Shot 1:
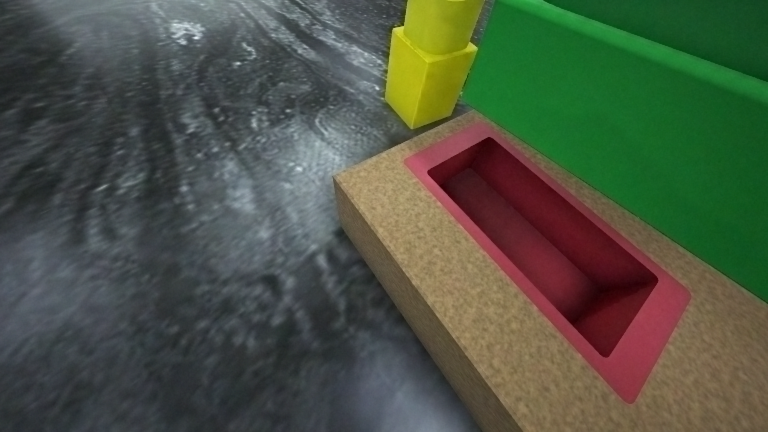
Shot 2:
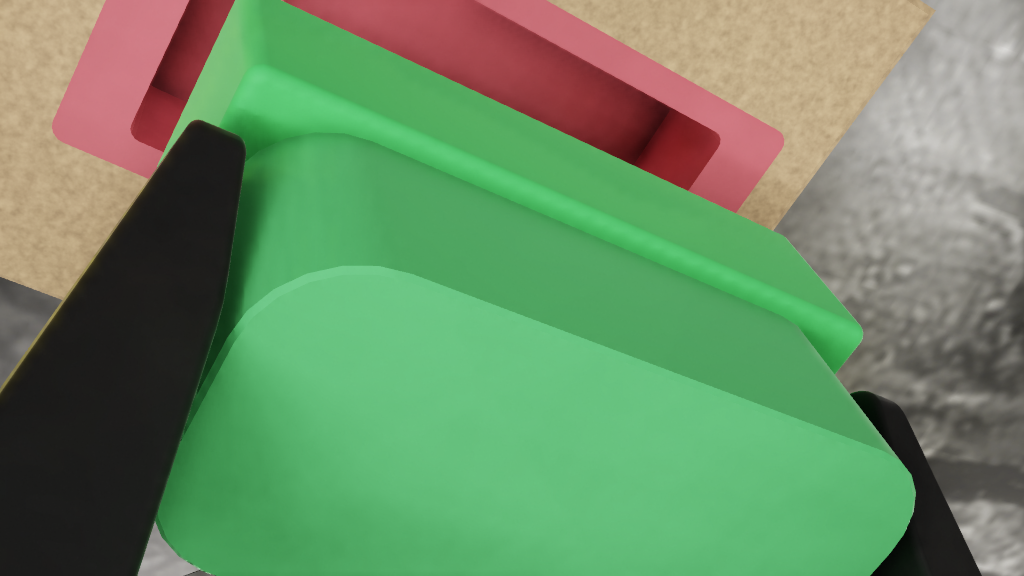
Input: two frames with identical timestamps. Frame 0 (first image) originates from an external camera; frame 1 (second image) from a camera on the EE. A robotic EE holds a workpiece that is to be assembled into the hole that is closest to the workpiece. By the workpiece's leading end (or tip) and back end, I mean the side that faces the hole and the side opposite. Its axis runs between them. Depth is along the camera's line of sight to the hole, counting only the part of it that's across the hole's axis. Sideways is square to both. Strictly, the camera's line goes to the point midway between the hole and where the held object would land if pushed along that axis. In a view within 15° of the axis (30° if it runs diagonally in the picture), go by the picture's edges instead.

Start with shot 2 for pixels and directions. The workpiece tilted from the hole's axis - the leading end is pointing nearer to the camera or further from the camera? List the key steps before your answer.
If it were straight, the workpiece would be seen about 30° from end-on
It's seen about 33° from end-on
Its back end leans 33 - 30 = 3° further from the camera, so its leading end points nearer to the camera
So: nearer
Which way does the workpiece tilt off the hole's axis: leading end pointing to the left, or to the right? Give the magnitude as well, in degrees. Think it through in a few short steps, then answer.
Leading end at (472, 256)
30 mm back along its center line: (546, 445)
If it were straight, that would be at (521, 435)
The difference has a component of 21.3 px to the right
At about 12.44 px/mm, that's 21.3 / 12.44 = 1.7 mm
Its back end leans asin(1.7 / 30) = 3° that way, so its leading end points to the left
So: left, 3°
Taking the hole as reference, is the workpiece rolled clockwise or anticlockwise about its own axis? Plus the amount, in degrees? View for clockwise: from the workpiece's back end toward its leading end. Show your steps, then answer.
Across its leading end, its midline runs from (400, 373) to (552, 126)
Matched to the hole, that would run from (398, 373) to (553, 127)
So it's rolled about 1° anticlockwise
So: anticlockwise, 1°
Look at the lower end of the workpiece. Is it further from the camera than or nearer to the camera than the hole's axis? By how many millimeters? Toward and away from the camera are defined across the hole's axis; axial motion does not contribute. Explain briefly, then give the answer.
Shot 2: leading end at (472, 256), hole at (439, 136)
Shot 1: leading end at (626, 152), hole at (534, 221)
Let g be the gap along the axis, d the offset away from shot 2's camera, and s the offset to the right in shot 2
s ≈ 0.1 mm
In shot 2 it looks 12.5 mm out along the axis: 0.4 g + 0.92 d = 12.5
In shot 1 it looks 21.0 mm out along the axis: 0.73 g + 0.46 d - 0.51 s = 21.0
Solving: g = 27.9 mm, d = 1.4 mm
So: further, 1.4 mm
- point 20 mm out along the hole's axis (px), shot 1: (593, 181)
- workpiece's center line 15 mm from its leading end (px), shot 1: (724, 72)
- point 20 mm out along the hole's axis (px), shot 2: (459, 209)
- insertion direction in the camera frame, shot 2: [-0.16, -0.50, 0.85]
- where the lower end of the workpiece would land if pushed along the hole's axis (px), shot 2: (442, 147)
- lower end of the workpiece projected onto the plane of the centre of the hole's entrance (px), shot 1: (533, 217)
